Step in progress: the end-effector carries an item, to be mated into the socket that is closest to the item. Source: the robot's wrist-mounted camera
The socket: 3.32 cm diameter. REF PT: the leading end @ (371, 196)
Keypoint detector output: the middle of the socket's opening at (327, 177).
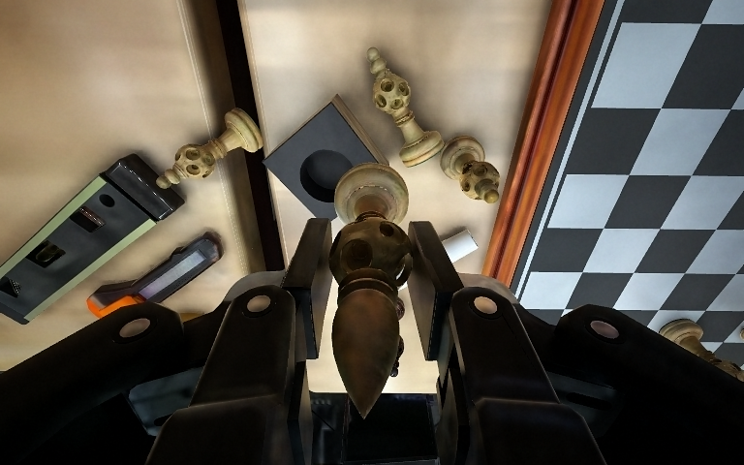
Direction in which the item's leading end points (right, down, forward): [0.00, -0.53, 0.85]
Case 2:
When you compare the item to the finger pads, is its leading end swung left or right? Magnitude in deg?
Right, 1°
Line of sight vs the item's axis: 25°
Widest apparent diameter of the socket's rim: 57 px
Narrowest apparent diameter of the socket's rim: 52 px
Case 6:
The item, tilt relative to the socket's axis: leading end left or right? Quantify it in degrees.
0°
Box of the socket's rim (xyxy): [299, 149, 355, 202]
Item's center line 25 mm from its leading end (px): (371, 226)
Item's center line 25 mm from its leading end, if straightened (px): (371, 226)
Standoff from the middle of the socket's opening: 53.0 mm
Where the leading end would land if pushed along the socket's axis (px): (371, 157)
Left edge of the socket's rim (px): (299, 171)
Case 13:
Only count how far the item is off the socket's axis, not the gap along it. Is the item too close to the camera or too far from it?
Too close
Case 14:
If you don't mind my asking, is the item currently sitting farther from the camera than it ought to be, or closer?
closer
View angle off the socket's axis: 23°
